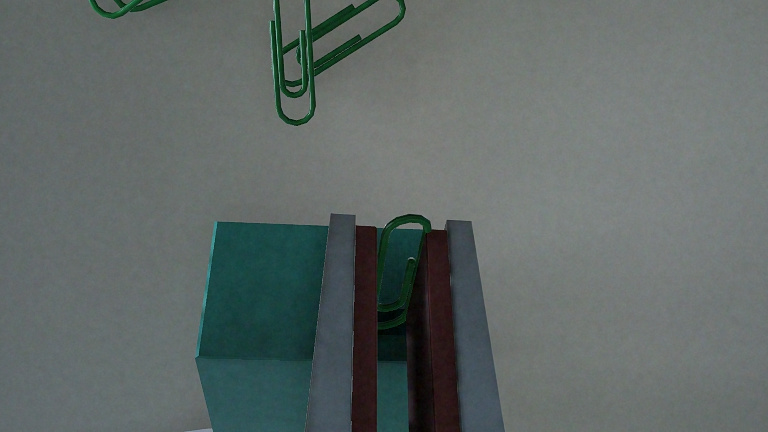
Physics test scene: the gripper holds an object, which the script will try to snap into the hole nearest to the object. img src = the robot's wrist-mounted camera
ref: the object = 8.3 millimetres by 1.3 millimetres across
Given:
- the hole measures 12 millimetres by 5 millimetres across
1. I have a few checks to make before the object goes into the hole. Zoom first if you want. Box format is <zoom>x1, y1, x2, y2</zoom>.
<zoom>300, 200, 480, 380</zoom>
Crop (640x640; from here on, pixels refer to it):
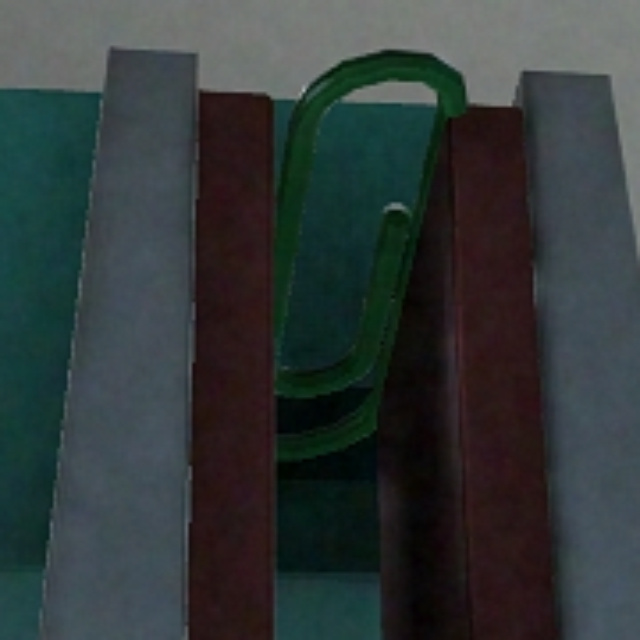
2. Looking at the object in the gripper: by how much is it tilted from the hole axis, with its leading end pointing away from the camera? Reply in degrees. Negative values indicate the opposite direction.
-1.4
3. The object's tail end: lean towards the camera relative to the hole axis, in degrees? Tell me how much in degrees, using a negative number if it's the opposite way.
-1.4
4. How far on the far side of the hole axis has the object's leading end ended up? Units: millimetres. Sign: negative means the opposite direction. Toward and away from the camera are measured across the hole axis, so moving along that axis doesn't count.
-2
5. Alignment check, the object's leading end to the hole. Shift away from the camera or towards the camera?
Away
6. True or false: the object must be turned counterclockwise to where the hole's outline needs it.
False
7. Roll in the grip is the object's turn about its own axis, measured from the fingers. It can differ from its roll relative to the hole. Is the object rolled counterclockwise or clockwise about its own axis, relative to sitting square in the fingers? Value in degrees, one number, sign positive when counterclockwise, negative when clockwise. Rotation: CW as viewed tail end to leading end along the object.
11.2
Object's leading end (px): [299, 453]
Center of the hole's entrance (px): [294, 431]
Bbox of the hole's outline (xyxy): [166, 381, 423, 483]
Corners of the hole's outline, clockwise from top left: [167, 381], [419, 389], [423, 483], [166, 475]
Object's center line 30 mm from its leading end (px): [374, 57]
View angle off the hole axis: 29.1 degrees
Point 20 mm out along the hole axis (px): [335, 196]
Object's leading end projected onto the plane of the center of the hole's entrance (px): [296, 465]
